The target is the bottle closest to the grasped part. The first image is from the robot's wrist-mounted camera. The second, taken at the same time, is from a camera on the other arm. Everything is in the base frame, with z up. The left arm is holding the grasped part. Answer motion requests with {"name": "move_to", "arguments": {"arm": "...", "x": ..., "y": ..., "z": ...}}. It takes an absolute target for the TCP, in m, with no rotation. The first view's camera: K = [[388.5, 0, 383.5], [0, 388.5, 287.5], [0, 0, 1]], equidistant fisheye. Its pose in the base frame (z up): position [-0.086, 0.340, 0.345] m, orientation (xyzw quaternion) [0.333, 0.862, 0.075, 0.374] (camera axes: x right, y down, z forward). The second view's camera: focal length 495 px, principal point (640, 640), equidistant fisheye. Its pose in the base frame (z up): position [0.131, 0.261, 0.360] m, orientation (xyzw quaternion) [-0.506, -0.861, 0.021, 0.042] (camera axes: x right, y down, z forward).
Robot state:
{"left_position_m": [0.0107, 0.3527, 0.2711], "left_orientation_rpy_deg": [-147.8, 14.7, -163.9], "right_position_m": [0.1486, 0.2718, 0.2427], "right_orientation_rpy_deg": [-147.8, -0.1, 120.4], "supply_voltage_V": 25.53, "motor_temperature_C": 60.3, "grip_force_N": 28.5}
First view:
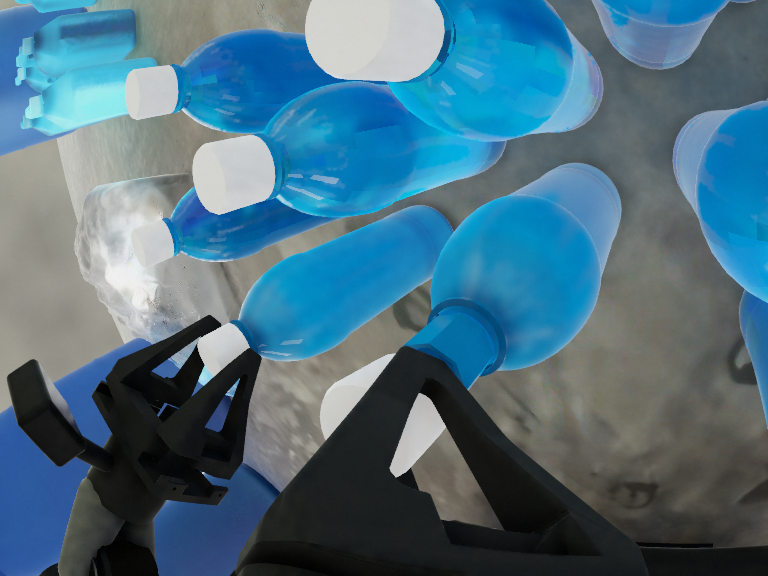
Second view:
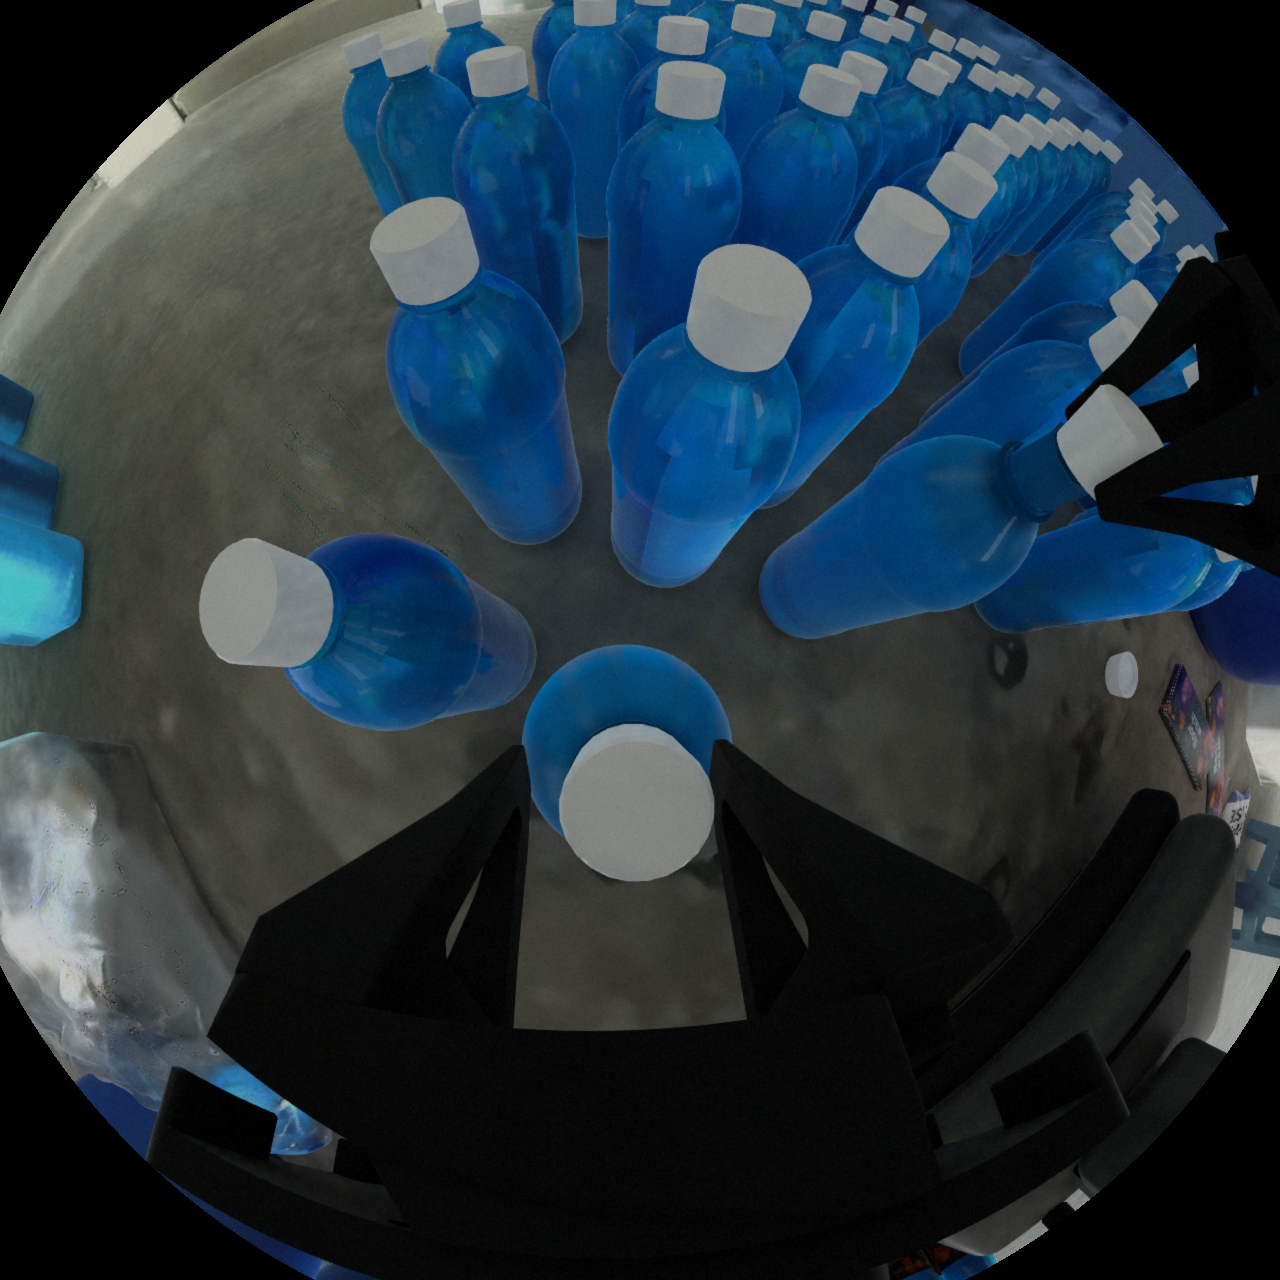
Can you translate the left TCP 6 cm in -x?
{"name": "move_to", "arguments": {"arm": "left", "x": -0.0493, "y": 0.3527, "z": 0.2711}}
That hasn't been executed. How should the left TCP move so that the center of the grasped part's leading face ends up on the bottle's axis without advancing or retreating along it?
{"name": "move_to", "arguments": {"arm": "left", "x": 0.0033, "y": 0.3518, "z": 0.2711}}
